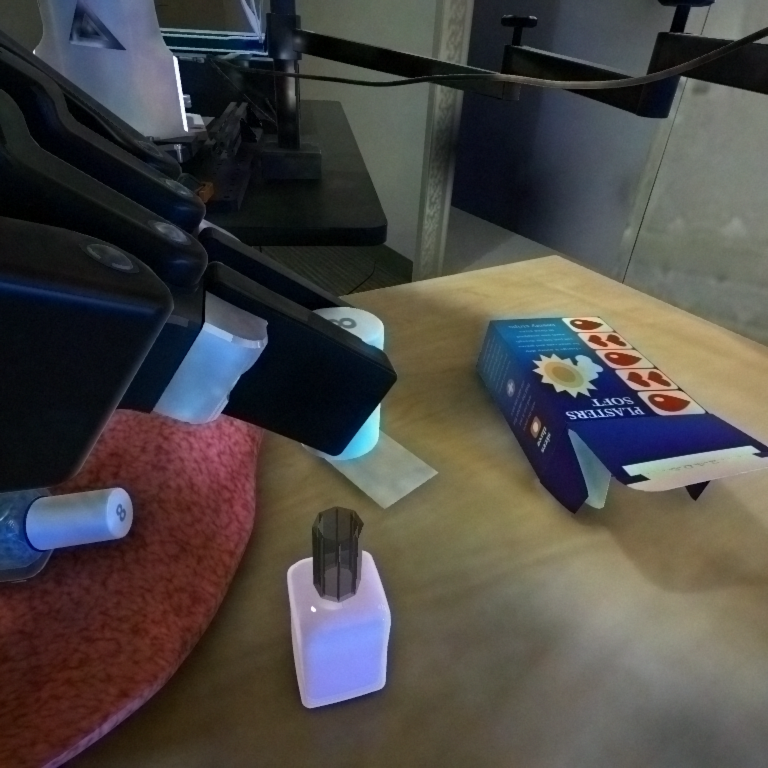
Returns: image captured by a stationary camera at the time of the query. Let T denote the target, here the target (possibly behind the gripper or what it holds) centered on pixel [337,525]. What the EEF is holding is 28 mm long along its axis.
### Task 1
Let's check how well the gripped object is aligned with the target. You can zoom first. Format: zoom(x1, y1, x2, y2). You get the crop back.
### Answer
zoom(90, 280, 500, 690)
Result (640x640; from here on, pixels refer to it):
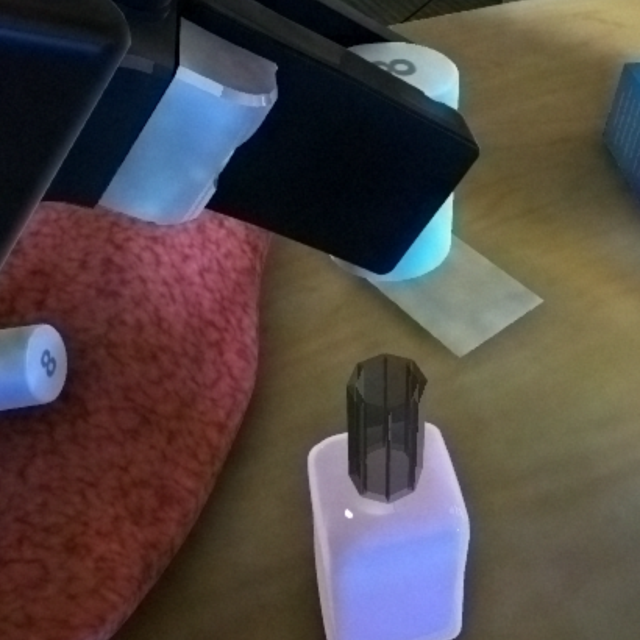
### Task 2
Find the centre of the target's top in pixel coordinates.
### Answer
[387, 382]
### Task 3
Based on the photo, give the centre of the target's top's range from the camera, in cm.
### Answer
14.6 cm
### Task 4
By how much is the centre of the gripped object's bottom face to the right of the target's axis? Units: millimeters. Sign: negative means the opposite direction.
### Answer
0.2
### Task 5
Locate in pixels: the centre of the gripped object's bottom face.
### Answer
[388, 241]
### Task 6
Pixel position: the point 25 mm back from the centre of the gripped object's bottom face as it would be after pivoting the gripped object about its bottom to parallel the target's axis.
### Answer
[389, 87]
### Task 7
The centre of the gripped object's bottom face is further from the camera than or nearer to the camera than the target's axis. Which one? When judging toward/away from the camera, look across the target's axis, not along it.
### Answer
Nearer
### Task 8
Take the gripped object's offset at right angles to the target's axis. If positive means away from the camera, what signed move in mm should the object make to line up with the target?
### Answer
+3.3 mm
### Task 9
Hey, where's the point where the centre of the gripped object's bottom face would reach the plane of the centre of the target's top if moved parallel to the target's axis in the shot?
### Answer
[388, 398]
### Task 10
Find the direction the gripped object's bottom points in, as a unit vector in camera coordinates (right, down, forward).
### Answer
[-0.06, 0.84, 0.54]
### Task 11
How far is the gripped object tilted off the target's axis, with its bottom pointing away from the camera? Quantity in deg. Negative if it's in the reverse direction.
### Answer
-1
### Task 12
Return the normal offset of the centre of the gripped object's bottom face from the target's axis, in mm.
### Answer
3.3 mm
